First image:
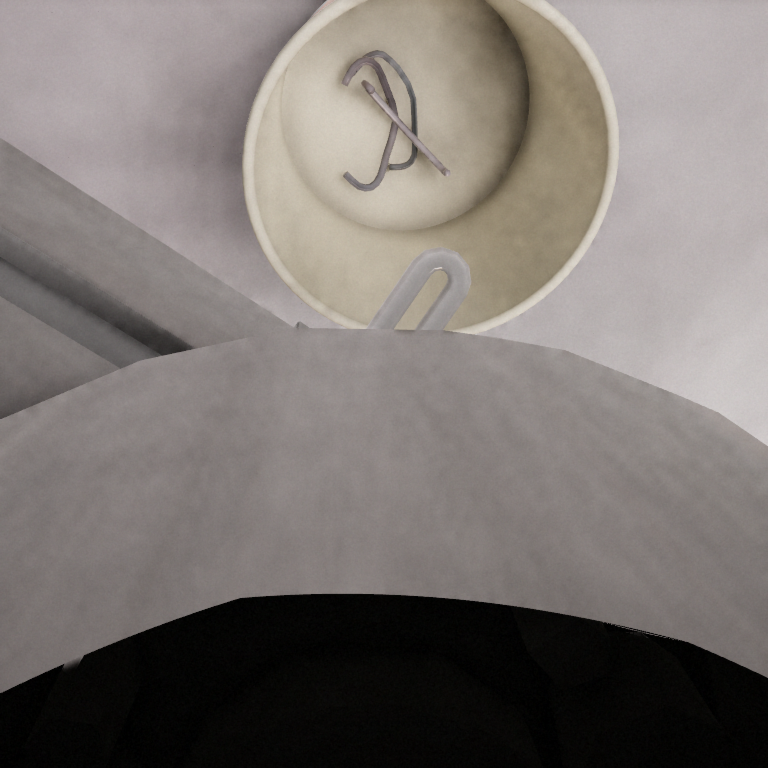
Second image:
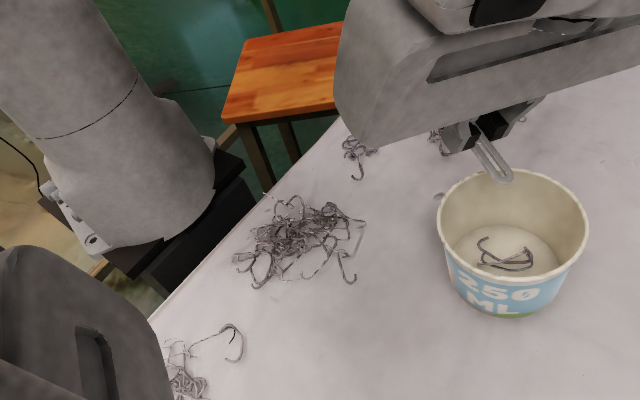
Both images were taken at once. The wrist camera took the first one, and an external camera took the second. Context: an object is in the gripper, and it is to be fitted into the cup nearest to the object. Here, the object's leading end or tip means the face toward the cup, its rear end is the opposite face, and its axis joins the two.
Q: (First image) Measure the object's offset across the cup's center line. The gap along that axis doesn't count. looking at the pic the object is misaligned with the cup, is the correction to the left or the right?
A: to the right
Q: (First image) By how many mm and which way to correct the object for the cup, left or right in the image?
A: 22 mm right
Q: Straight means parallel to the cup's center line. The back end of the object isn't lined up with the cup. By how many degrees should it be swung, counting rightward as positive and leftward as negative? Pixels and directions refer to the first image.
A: -4°
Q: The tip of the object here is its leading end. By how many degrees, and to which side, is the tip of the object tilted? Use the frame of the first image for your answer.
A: 4° to the left
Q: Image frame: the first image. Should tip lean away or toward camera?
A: toward
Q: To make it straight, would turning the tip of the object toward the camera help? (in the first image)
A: Yes
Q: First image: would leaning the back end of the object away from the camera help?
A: yes
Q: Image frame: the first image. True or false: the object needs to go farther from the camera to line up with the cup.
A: False
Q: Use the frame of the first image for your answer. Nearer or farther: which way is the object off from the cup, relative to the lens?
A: Farther
